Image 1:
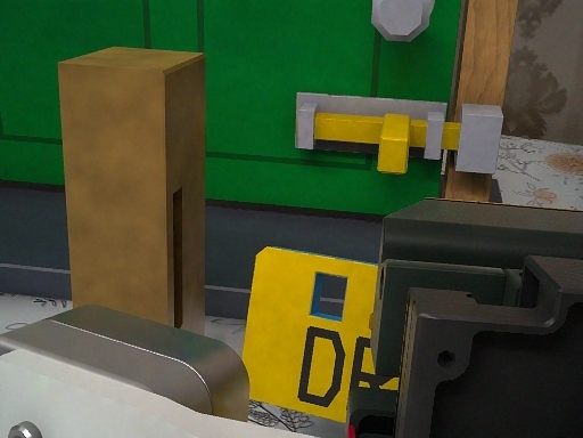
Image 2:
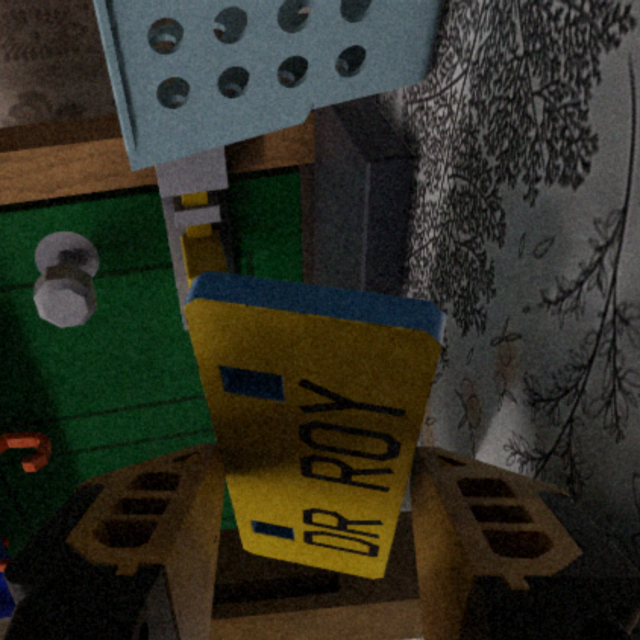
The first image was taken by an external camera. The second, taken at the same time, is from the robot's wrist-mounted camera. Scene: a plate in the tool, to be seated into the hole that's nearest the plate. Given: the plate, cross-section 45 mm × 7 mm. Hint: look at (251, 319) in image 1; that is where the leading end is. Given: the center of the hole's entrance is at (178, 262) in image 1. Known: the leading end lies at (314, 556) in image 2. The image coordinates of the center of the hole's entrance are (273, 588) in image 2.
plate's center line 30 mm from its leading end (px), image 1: (346, 339)
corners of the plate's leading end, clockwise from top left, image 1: (256, 250), (265, 249), (246, 386), (236, 390)
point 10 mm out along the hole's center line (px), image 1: (209, 266)
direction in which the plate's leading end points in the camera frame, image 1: [-0.92, -0.14, 0.36]
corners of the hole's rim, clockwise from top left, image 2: (207, 585), (336, 572), (340, 592), (207, 605)
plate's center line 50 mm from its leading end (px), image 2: (313, 488)
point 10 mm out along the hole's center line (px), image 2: (272, 574)
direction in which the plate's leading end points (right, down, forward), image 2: [0.07, 0.50, 0.86]
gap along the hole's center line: 24.1 mm
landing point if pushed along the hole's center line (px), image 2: (314, 593)
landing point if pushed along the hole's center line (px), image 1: (174, 309)
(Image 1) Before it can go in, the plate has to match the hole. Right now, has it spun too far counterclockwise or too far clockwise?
clockwise
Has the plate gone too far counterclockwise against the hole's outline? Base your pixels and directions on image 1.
No
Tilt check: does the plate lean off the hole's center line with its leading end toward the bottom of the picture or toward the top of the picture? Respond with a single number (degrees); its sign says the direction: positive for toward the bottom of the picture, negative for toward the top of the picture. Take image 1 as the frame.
-4
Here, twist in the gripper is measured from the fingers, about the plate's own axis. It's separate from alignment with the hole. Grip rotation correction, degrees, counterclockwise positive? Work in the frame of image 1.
+11°
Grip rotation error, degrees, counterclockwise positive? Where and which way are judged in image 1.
-11°
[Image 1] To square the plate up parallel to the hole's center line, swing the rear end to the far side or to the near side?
far side
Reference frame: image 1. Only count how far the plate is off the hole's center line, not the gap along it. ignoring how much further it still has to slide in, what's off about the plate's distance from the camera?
it's too far
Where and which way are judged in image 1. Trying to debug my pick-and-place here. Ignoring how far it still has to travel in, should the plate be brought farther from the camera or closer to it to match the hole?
Closer
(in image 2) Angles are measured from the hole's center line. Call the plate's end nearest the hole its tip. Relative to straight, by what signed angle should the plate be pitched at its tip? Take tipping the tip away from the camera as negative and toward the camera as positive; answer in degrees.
+12°
